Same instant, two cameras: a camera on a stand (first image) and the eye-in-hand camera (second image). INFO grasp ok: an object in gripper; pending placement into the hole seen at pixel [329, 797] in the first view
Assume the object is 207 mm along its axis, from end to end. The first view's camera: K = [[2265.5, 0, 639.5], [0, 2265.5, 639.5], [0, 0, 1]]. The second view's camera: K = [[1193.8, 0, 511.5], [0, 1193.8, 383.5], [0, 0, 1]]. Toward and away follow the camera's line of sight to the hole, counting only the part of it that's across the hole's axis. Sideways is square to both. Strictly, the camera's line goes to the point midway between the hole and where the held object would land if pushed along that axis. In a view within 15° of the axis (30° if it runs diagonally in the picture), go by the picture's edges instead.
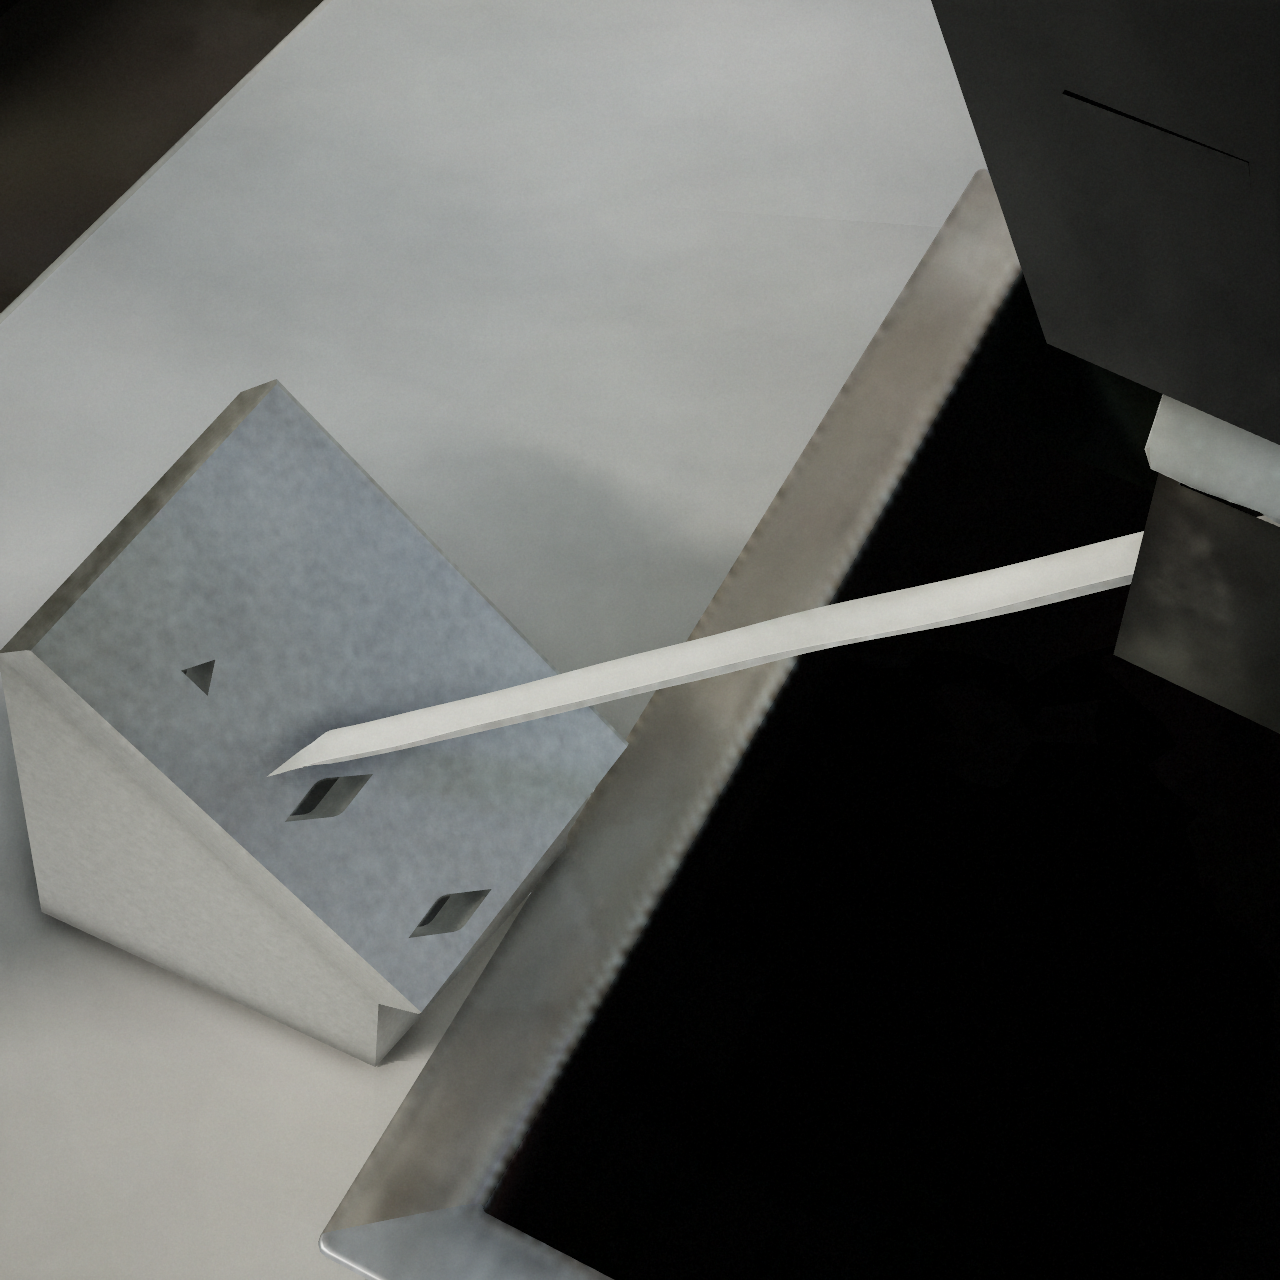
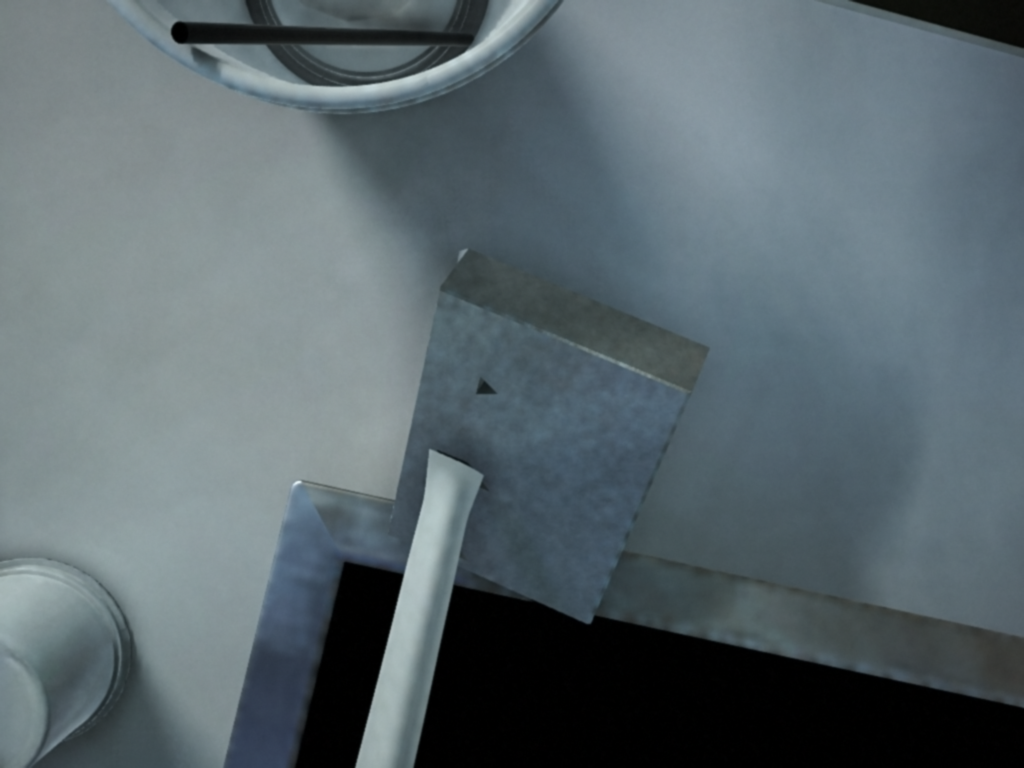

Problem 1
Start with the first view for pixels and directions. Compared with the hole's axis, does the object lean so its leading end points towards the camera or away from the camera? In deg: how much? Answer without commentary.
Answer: Towards, 11°
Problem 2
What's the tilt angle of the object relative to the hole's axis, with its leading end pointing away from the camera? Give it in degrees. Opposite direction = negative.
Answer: -11
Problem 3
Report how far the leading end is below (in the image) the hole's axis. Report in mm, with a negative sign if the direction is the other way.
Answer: -6.0
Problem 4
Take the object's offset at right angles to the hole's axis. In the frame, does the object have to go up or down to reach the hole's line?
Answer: It has to go down in the frame.
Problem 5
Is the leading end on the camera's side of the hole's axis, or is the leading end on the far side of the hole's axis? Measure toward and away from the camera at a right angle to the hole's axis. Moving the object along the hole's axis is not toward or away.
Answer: Camera's side
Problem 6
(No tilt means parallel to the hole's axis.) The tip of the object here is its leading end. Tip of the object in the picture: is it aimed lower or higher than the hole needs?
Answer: lower
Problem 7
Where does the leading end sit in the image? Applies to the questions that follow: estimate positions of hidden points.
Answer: [299, 753]
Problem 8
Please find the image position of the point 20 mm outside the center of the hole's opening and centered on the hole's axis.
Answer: [387, 801]
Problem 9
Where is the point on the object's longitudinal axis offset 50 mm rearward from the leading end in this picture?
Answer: [528, 699]
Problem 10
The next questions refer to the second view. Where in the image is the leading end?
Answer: [457, 461]
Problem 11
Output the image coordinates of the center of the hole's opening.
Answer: [462, 470]
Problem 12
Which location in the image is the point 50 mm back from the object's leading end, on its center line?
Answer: [408, 672]
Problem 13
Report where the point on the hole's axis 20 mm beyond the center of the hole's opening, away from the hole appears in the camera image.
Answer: [425, 533]
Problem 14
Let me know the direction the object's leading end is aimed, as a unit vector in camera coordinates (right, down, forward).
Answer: [0.14, -0.71, 0.69]
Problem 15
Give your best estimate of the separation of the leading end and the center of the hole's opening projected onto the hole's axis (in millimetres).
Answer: 7.0 mm
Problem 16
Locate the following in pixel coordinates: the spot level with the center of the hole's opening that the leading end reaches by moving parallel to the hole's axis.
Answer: [470, 440]
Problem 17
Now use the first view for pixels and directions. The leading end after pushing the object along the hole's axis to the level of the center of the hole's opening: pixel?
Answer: [281, 752]
